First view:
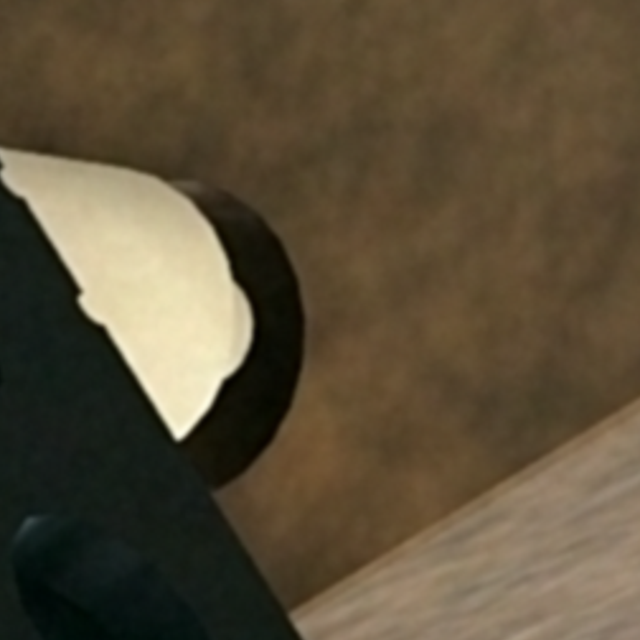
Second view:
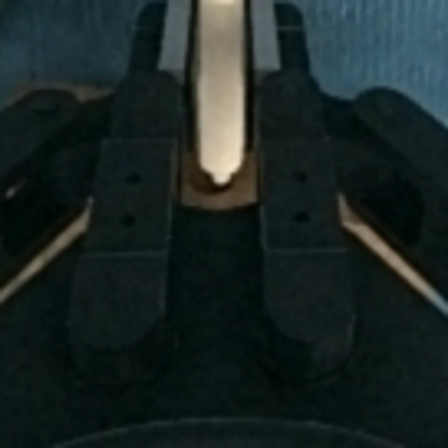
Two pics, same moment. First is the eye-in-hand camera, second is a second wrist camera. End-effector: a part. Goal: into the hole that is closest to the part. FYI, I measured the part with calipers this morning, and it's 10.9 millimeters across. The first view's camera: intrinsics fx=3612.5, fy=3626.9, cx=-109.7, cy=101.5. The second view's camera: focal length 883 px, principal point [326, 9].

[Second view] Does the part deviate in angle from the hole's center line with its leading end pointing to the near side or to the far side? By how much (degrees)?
far side, 2 degrees
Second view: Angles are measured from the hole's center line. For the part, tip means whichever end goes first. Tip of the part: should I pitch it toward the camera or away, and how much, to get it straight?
Toward, 2°
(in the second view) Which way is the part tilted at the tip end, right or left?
Right
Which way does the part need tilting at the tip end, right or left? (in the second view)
Left
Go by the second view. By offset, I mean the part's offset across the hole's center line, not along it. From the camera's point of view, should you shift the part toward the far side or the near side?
The far side
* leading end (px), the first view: [212, 328]
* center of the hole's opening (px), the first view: [167, 341]
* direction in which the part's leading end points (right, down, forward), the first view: [0.62, 0.11, 0.78]
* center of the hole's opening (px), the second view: [211, 178]
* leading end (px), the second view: [221, 178]
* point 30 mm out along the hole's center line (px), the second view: [214, 88]
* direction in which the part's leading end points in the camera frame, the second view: [-0.07, 0.84, 0.54]
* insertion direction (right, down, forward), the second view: [-0.09, 0.86, 0.50]
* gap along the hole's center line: 0.001 m
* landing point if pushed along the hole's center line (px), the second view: [220, 182]
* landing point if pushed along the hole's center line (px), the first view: [231, 332]
